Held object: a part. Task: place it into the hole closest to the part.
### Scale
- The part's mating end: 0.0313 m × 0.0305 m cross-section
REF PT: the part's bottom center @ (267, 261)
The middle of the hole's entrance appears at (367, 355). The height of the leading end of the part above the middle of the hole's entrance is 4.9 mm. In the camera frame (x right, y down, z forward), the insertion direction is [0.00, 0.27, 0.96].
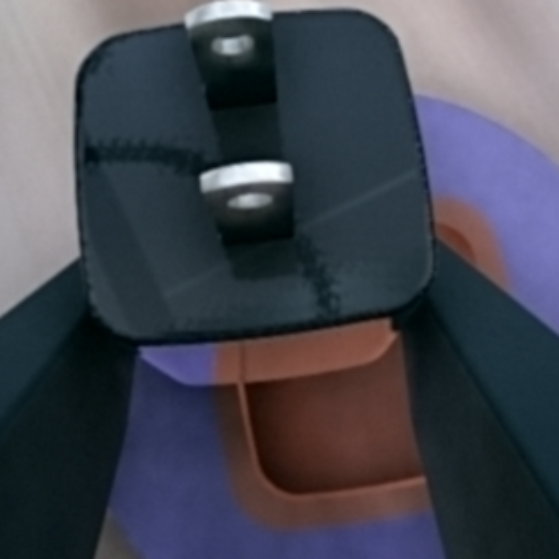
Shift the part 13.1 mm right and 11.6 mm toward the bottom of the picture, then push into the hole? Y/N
No. Turn the part 2° counterclockwise, as seen from its tail end. Then make that move, and push it straight in.
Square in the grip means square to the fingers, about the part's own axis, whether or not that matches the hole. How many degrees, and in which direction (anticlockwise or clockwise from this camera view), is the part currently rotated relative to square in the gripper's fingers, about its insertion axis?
5°, anticlockwise
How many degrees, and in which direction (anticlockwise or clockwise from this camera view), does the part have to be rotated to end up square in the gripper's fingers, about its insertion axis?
5°, clockwise
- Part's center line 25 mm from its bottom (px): (257, 206)
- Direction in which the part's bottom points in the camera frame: [0.00, 0.29, 0.96]
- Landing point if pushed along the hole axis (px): (269, 268)
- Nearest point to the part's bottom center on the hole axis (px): (370, 351)
